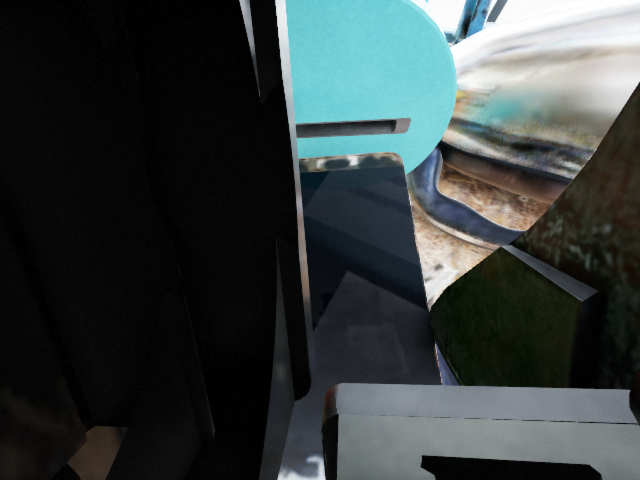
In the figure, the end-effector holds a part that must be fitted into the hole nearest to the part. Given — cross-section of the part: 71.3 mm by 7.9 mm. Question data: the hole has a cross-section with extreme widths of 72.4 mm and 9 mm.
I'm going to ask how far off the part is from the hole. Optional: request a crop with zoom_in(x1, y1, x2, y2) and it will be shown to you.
zoom_in(120, 90, 500, 470)
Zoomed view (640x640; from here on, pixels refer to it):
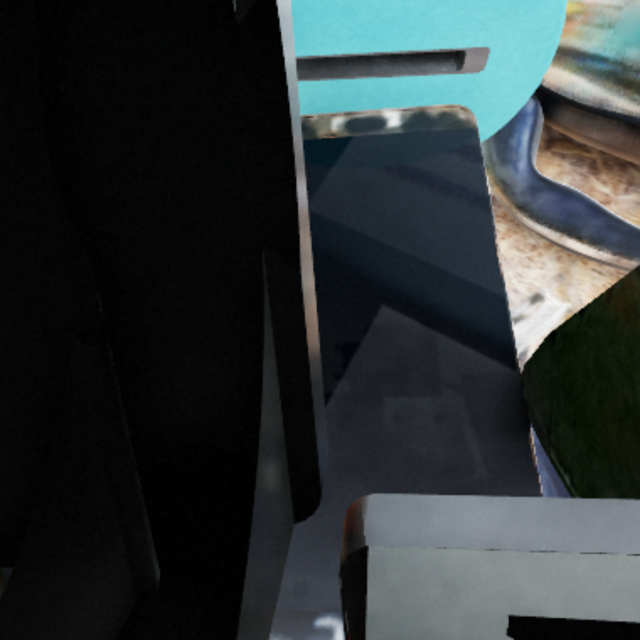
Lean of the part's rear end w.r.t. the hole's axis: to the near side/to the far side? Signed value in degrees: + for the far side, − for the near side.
1.5
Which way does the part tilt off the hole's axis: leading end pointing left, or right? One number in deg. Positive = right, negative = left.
-0.6
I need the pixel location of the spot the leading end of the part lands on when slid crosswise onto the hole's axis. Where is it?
(364, 110)
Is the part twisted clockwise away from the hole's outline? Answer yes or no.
No
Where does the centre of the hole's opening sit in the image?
(364, 66)
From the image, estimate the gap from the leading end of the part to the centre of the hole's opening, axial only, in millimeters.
23 mm
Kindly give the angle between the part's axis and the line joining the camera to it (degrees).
45.8°
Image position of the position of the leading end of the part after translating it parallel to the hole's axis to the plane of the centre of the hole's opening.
(367, 72)
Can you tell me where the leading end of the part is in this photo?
(368, 116)
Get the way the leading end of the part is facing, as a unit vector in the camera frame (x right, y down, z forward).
[0.01, -0.89, 0.45]
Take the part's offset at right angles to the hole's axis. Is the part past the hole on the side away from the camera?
Yes
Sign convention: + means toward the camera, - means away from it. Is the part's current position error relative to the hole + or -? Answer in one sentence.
The error is -.
